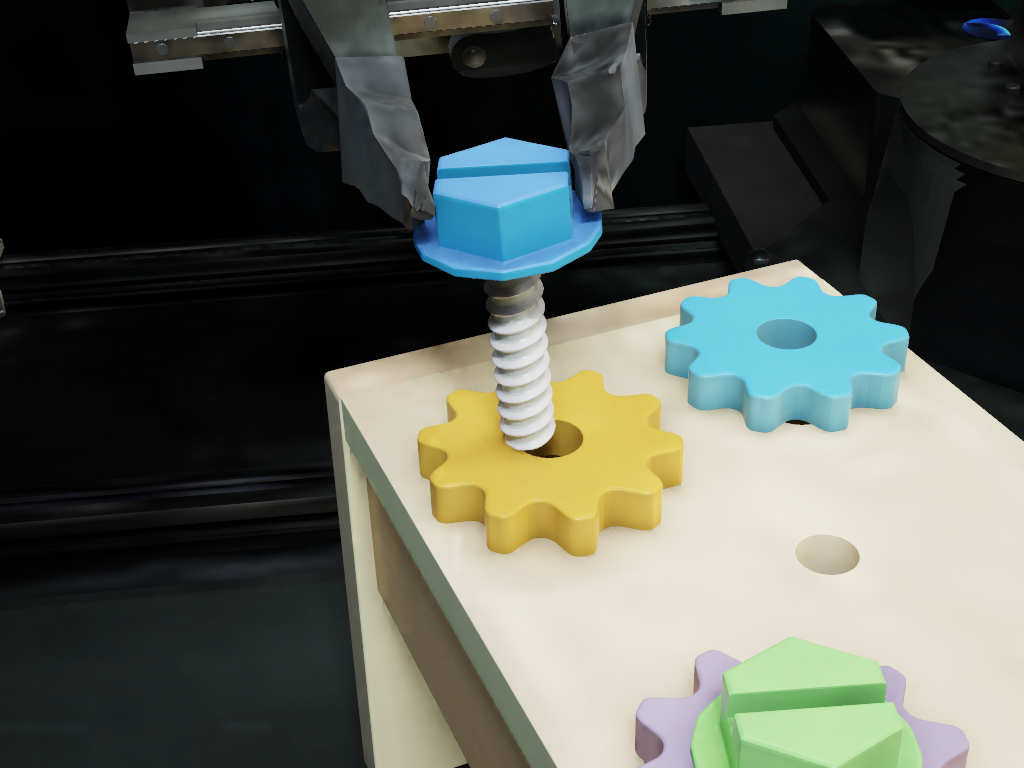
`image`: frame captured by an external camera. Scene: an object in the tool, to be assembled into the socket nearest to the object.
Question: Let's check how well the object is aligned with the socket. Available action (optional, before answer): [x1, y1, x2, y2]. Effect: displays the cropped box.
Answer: [380, 280, 660, 560]
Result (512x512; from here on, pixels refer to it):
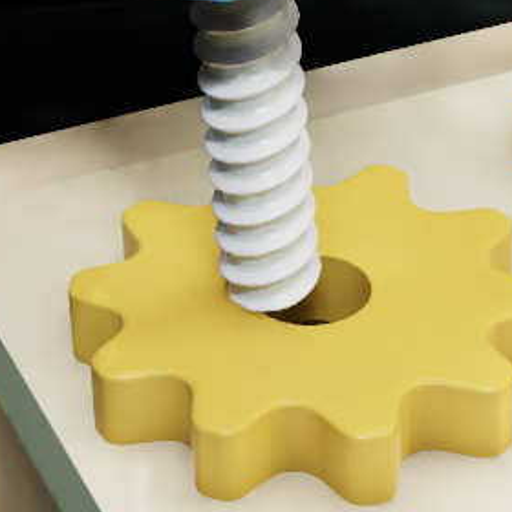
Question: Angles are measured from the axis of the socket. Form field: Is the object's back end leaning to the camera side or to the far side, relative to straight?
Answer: The back end leans 1.6° to the camera side.
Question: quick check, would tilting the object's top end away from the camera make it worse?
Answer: no
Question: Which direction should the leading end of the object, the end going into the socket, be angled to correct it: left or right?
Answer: left
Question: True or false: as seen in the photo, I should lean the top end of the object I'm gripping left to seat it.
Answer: False
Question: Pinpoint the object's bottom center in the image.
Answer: x=273, y=286
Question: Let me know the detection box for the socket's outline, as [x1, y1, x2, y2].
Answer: [249, 254, 370, 324]
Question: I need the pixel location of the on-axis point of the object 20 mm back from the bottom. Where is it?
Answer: x=257, y=135
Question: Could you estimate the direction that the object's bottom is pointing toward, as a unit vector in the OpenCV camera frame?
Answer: [0.09, 0.82, 0.57]
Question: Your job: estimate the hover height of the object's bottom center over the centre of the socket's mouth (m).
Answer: 0.0009
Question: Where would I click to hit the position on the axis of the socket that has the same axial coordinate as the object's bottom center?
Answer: x=310, y=282
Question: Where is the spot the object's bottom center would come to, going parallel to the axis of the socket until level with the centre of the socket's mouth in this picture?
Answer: x=273, y=293
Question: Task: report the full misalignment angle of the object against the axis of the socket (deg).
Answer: 3.6
